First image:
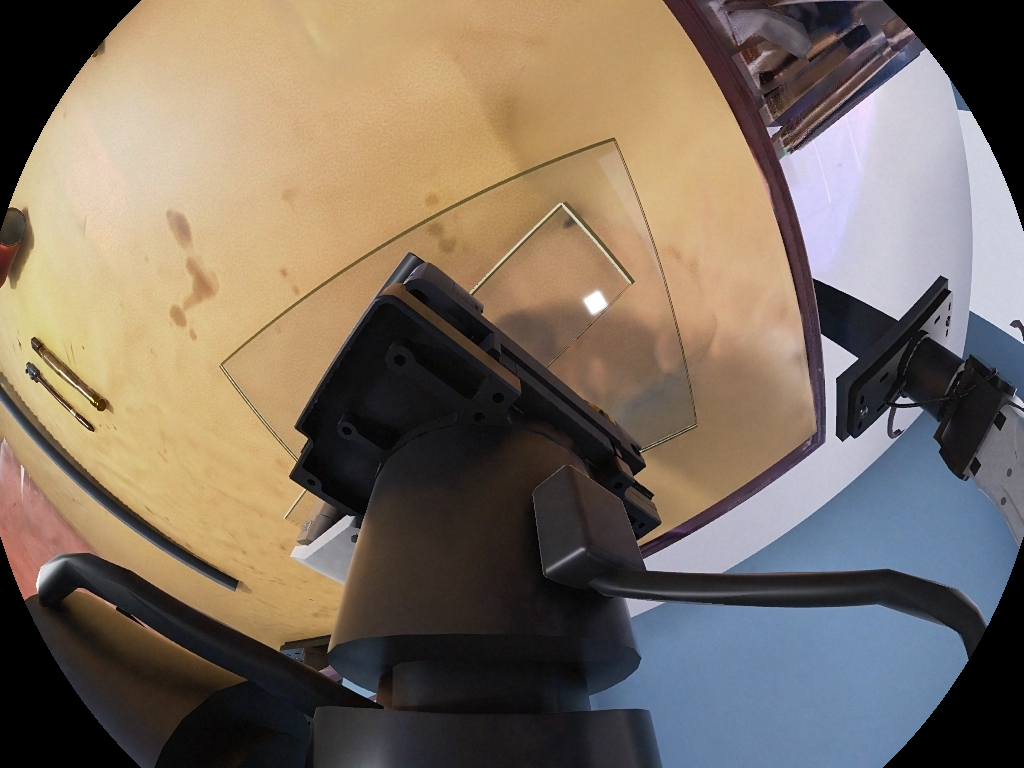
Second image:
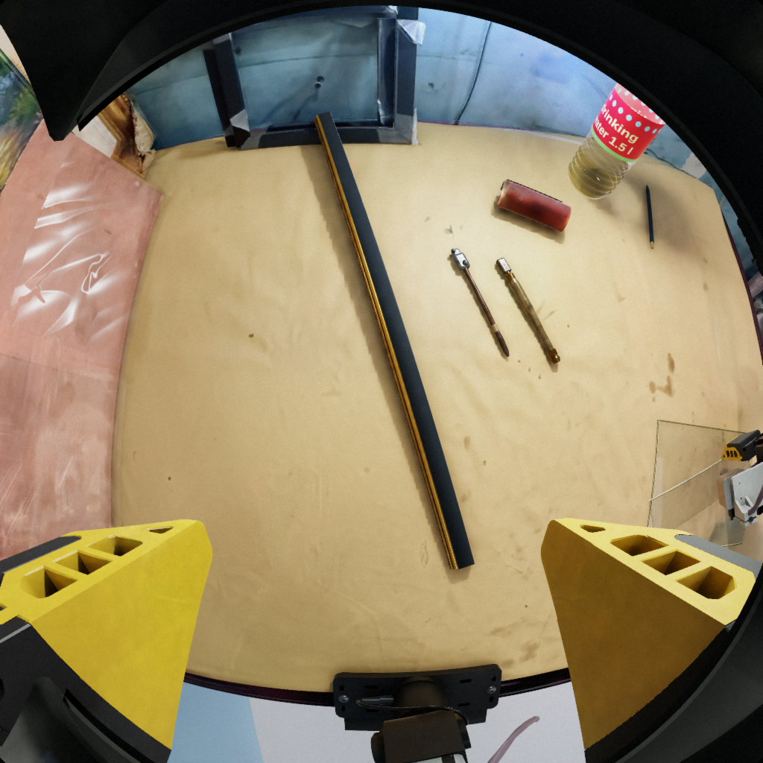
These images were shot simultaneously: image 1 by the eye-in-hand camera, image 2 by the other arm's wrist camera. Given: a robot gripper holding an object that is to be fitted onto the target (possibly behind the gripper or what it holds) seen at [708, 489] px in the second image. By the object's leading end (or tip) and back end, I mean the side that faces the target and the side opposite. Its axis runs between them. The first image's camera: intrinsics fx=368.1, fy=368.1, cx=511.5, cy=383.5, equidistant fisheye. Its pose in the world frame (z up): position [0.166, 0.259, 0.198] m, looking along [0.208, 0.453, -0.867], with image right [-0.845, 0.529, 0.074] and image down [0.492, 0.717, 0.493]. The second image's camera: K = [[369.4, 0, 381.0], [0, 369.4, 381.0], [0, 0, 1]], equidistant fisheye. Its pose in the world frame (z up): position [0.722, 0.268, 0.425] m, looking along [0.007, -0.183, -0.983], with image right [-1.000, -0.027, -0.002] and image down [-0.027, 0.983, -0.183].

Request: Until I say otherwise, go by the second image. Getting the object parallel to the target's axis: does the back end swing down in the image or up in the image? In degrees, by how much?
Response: Down, 3°

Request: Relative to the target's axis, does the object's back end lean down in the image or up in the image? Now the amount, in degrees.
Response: Up, 3°

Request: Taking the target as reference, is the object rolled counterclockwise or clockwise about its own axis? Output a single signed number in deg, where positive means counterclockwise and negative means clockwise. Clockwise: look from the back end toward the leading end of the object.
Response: 20

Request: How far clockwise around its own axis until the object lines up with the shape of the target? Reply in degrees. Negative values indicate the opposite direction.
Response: 20

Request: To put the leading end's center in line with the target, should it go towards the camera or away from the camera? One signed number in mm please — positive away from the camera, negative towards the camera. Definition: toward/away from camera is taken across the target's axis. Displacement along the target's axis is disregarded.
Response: 23

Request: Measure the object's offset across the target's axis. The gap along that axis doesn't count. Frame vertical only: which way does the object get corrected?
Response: Toward the bottom

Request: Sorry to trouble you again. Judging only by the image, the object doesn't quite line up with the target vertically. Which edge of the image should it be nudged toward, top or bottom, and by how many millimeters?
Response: Bottom, 3 mm

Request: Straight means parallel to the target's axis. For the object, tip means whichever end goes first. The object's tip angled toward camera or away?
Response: toward
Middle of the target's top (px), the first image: (461,398)
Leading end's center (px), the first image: (419,427)
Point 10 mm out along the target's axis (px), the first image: (460,408)
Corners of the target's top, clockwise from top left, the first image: (218,364), (614,136), (698,426), (383,546)
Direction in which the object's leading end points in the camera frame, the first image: [-0.09, -0.44, 0.90]
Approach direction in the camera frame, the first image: [-0.07, -0.49, 0.87]
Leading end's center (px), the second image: (708,487)
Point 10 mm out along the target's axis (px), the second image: (713,489)
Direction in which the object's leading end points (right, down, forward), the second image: [-0.04, 0.23, 0.97]
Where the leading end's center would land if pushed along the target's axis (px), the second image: (700,486)
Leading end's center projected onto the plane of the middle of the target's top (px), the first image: (423,409)
